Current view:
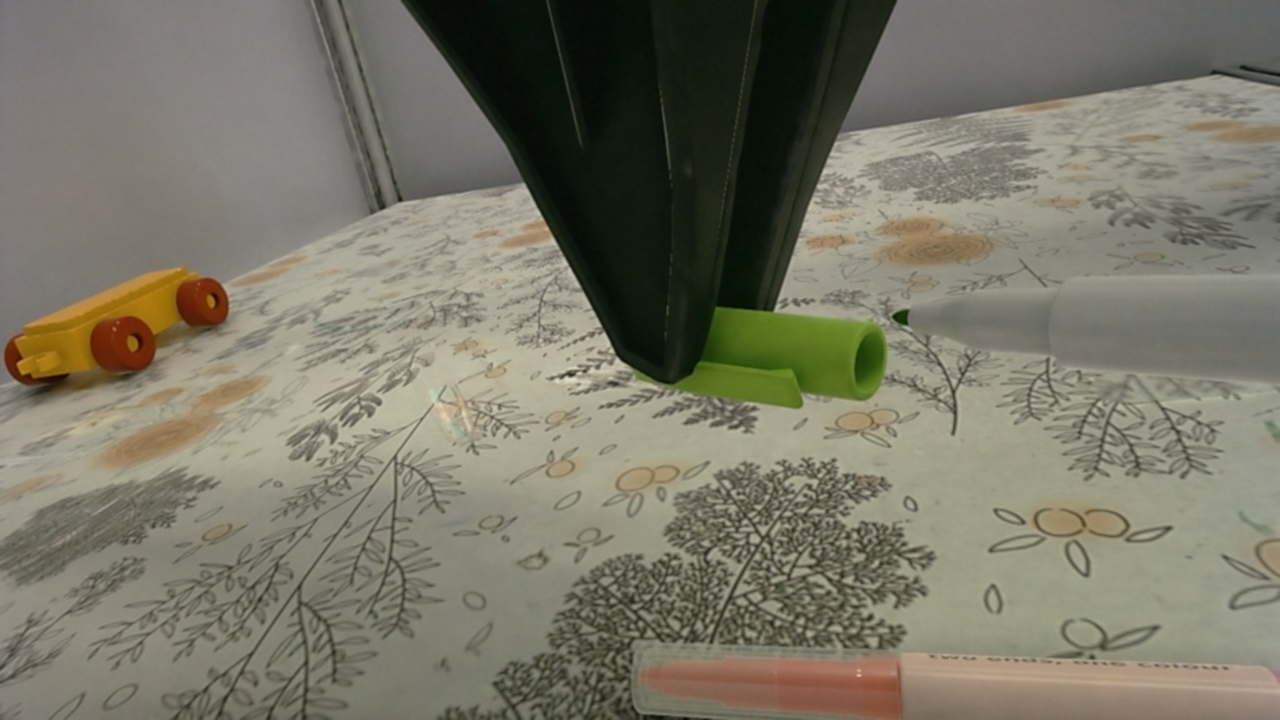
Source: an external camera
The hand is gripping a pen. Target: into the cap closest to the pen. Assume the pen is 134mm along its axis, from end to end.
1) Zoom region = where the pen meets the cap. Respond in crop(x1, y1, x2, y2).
crop(770, 140, 1110, 480)
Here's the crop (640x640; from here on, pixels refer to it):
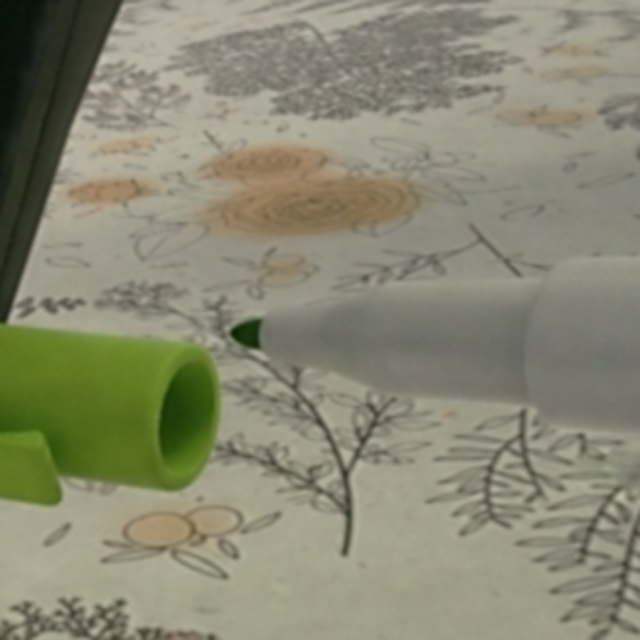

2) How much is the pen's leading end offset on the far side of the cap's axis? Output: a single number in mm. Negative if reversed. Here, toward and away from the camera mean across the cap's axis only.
-0.7

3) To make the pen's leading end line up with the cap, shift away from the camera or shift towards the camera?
Away

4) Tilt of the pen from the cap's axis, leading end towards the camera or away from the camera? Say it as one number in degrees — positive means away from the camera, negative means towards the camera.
12

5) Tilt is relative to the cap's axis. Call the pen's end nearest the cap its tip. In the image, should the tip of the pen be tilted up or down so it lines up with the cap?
up

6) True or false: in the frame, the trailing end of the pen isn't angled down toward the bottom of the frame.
True
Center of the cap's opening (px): (186, 418)
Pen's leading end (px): (230, 333)
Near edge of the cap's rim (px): (159, 416)
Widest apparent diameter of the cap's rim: 114 px
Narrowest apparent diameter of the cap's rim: 51 px
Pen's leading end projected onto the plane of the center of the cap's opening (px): (192, 329)
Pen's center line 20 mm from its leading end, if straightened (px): (533, 359)
